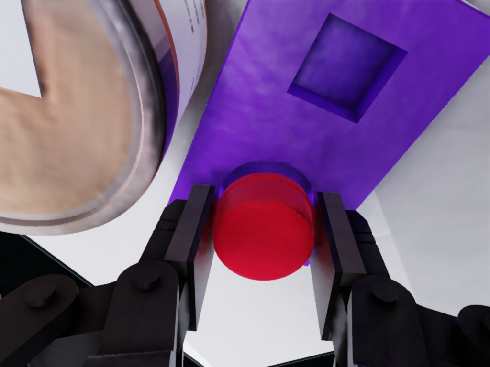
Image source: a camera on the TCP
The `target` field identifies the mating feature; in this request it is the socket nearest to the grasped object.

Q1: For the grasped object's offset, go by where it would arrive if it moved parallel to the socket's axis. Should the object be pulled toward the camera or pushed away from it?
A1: pushed
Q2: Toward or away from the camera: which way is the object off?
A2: Toward the camera
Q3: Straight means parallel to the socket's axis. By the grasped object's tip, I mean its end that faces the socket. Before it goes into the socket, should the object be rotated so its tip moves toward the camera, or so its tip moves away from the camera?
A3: It should be rotated so its tip moves toward the camera.
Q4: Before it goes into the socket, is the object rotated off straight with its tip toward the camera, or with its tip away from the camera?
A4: It's rotated with its tip away from the camera.
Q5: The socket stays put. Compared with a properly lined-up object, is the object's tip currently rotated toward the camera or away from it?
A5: The tip is rotated 8° away from the camera.
